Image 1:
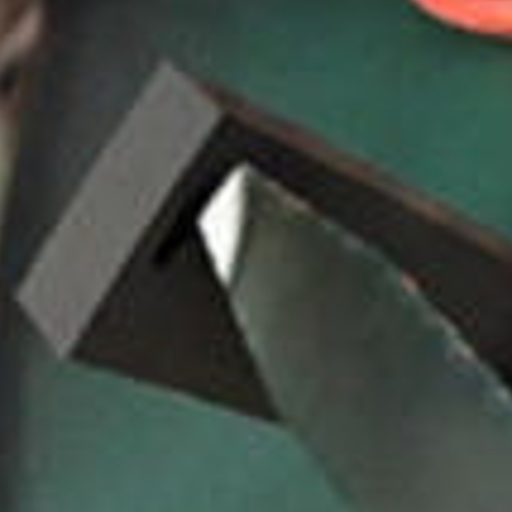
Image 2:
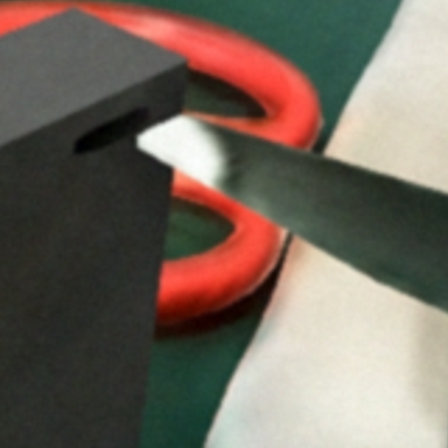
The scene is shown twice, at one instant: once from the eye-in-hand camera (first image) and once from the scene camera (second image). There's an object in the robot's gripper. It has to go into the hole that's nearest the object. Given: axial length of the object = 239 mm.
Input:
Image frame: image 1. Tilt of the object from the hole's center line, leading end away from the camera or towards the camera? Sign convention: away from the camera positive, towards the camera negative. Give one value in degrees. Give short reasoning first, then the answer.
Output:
Leading end at [223, 194]
50 mm back along its center line: [420, 410]
If it were straight, that would be at [440, 416]
The difference has a component of 17.4 px towards the camera
At about 6.94 px/mm, that's 17.4 / 6.94 = 2.5 mm
Its tail end leans asin(2.5 / 50) = 3° that way, so its leading end points away from the camera
Final answer: 3
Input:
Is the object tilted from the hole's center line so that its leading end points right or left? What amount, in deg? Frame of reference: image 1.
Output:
1 degree right
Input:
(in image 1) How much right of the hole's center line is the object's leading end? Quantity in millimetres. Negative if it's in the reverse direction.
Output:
4.9
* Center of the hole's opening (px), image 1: [187, 221]
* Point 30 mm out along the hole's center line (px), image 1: [300, 344]
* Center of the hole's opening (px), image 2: [112, 131]
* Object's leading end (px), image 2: [161, 129]
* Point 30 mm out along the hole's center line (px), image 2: [348, 248]
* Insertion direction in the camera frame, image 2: [-0.79, -0.40, 0.47]
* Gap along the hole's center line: 2.7 mm
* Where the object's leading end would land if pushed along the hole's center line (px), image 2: [141, 120]
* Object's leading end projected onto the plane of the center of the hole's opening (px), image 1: [214, 185]
